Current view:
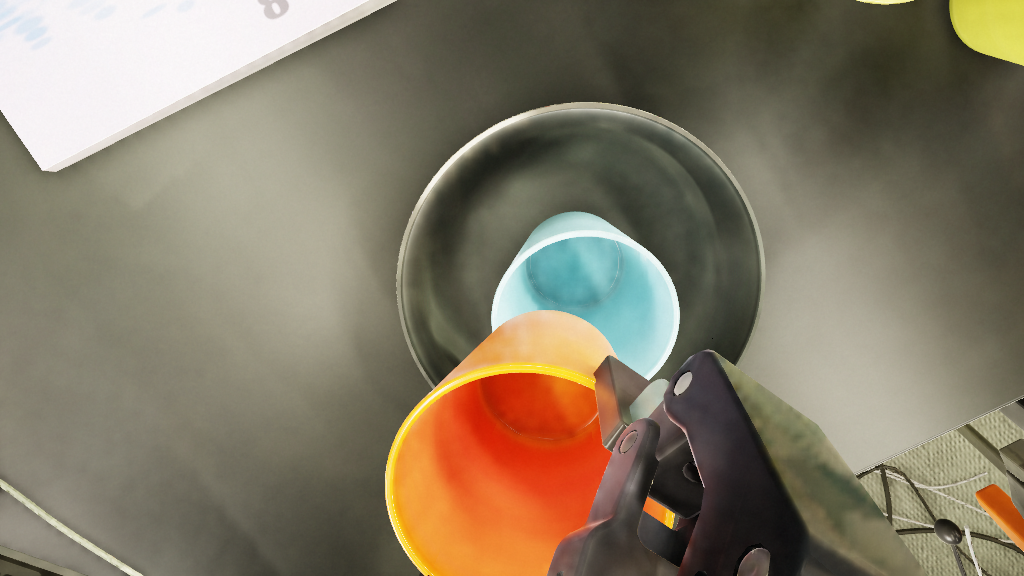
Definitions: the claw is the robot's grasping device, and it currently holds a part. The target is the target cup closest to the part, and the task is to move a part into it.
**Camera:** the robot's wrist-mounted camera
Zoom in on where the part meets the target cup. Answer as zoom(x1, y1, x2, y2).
zoom(300, 86, 790, 576)
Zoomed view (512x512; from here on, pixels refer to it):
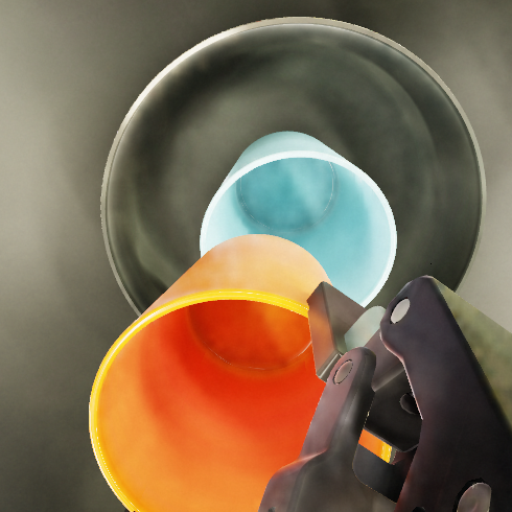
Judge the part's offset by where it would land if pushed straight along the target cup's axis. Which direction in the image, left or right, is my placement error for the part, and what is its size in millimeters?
Left, 17 mm
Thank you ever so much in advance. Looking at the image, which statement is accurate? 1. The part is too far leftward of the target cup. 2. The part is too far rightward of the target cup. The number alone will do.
1
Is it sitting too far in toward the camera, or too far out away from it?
Too far out away from it
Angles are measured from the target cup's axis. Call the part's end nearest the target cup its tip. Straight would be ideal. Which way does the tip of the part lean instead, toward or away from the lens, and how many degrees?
Away from the lens, 4.3°
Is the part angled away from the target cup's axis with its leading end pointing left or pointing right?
Right
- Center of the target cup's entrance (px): (297, 246)
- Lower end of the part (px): (258, 304)
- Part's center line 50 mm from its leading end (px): (247, 370)
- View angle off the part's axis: 23.3°
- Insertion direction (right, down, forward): [0.03, -0.33, 0.94]
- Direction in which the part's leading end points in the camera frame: [0.11, -0.27, 0.96]
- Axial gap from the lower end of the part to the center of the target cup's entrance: 30 mm
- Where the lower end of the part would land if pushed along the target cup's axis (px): (256, 270)
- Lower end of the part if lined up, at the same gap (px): (303, 278)
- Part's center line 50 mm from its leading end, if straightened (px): (261, 380)
